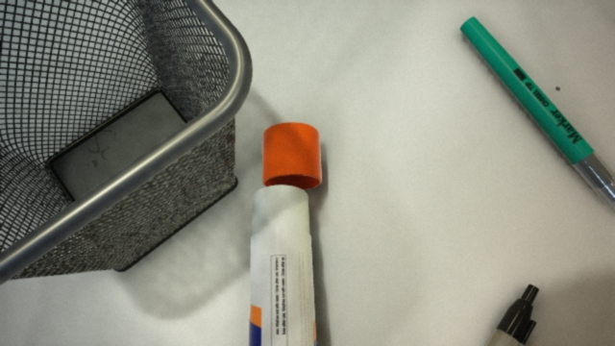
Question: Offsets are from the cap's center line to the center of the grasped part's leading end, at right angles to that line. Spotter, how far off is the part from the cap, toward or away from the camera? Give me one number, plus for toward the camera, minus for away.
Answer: +3.1 mm

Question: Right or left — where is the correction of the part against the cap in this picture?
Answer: Right

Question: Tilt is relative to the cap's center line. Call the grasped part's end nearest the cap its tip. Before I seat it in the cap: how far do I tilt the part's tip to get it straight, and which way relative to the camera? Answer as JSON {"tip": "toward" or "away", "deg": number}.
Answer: {"tip": "toward", "deg": 12}

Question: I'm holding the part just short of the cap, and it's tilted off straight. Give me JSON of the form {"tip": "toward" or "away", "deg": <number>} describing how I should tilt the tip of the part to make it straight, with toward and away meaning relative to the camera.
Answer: {"tip": "toward", "deg": 12}
